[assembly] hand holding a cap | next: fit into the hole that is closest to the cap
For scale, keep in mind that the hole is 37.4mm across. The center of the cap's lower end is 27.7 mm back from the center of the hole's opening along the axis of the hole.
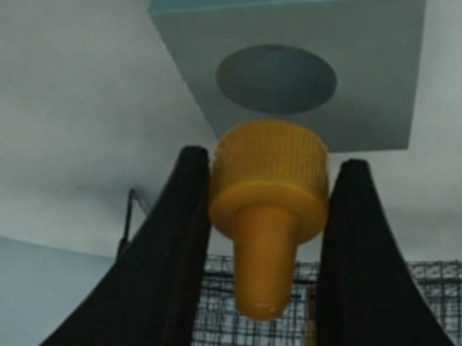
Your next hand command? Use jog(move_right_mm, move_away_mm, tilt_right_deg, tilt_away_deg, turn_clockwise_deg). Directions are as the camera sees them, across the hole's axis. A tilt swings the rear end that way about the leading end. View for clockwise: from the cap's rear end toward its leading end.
jog(-0.2, 3.5, 0, 16, 0)
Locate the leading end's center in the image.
(271, 160)
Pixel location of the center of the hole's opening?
(276, 83)
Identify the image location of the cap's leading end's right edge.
(329, 163)
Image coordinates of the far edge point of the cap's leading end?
(268, 195)
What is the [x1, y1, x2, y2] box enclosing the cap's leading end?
[213, 117, 329, 195]
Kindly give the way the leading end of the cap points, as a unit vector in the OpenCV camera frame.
[0.05, -0.62, 0.78]
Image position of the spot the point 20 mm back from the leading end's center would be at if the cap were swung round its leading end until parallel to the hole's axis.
(266, 230)
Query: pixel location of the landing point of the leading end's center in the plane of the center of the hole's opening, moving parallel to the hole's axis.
(277, 76)
